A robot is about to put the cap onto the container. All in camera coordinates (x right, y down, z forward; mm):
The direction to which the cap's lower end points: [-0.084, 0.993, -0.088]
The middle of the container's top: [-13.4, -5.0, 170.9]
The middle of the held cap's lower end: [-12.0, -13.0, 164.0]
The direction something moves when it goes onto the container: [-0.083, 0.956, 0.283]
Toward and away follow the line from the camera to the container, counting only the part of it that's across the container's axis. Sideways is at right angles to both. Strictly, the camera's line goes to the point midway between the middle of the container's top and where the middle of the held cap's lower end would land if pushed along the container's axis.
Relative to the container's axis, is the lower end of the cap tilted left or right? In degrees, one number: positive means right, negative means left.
-1.6

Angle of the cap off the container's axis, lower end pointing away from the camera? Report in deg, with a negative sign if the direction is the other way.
-21.4

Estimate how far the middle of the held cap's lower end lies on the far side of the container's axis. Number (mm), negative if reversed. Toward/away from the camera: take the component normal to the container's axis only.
-4.4
